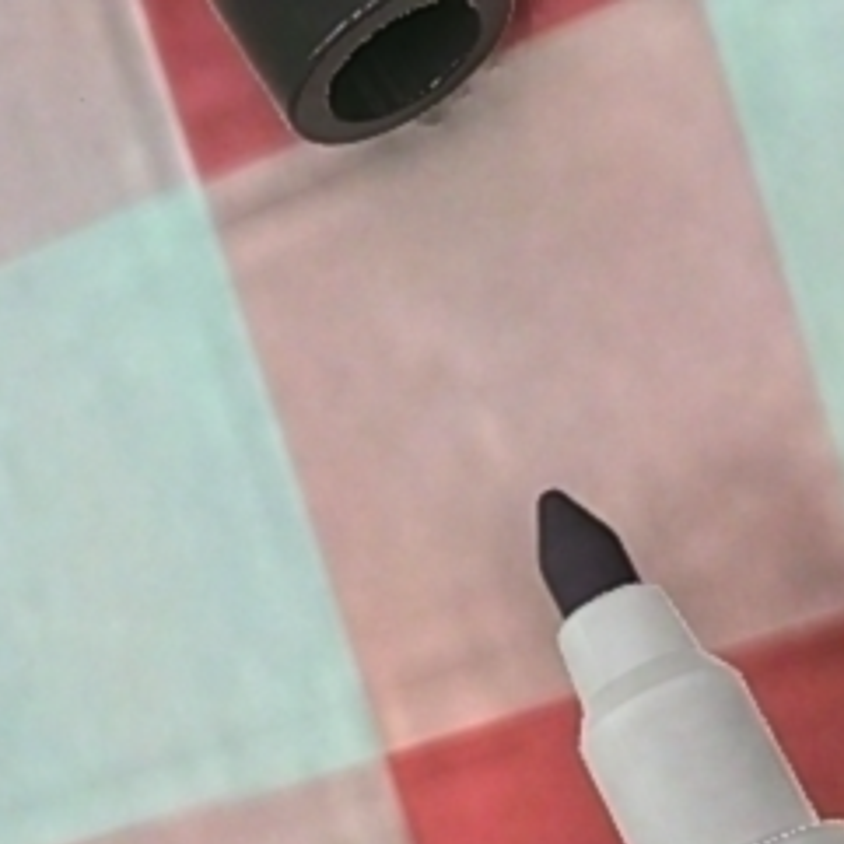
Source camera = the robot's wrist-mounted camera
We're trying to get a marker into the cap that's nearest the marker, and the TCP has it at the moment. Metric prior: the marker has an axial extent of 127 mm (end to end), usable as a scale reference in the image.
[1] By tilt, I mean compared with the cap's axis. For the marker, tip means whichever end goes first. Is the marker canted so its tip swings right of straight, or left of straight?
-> Right

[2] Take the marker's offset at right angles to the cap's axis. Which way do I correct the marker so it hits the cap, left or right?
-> right

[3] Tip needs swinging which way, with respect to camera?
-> Toward the camera.

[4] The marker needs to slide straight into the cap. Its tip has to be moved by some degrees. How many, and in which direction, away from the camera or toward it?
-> 5 degrees, toward the camera.

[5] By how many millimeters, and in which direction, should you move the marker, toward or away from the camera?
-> 5.3 mm away from the camera

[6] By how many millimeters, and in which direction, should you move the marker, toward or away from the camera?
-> 5.3 mm away from the camera
